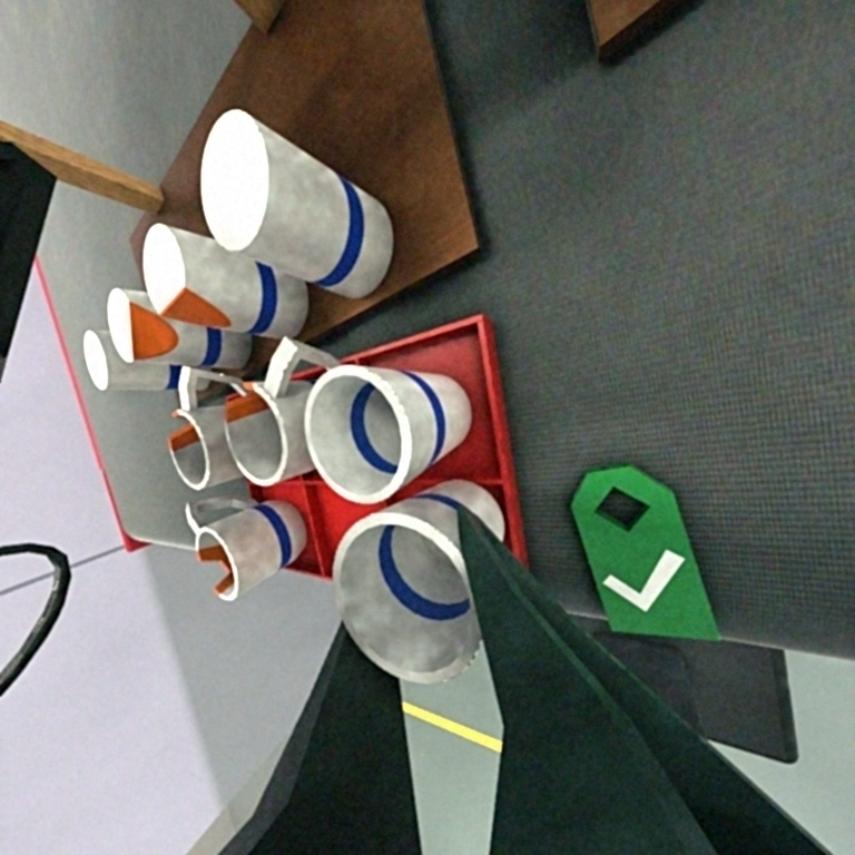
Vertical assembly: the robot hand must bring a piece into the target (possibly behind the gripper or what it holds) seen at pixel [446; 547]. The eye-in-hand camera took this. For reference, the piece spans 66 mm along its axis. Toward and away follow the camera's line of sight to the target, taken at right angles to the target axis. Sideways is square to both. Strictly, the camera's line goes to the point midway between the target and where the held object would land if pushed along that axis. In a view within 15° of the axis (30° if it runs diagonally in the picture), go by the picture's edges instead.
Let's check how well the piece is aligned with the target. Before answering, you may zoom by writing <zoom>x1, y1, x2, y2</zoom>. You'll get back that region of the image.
<zoom>250, 290, 660, 700</zoom>
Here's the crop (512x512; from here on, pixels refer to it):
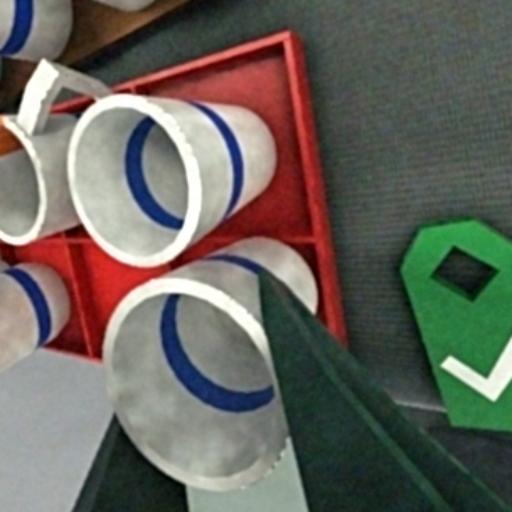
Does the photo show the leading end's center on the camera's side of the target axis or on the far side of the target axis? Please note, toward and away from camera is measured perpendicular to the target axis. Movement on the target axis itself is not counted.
Camera's side
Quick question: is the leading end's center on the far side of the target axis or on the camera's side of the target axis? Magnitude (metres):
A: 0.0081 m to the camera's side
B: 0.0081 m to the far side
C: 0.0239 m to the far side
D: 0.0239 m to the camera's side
D
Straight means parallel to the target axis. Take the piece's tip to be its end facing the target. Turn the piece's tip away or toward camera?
toward
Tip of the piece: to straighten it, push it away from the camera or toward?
Toward
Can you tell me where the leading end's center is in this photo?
(262, 289)
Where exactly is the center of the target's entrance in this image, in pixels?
(245, 322)
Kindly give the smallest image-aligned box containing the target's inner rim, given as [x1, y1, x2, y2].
[165, 242, 342, 418]
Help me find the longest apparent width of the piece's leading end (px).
111
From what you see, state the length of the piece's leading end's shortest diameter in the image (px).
96
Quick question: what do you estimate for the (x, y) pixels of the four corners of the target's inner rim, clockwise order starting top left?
(165, 242), (315, 242), (342, 418), (193, 382)
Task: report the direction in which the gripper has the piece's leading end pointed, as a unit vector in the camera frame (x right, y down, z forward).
[0.39, -0.04, 0.92]
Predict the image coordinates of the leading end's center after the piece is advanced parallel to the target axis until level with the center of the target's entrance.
(267, 283)
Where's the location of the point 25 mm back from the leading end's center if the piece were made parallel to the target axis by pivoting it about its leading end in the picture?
(235, 321)
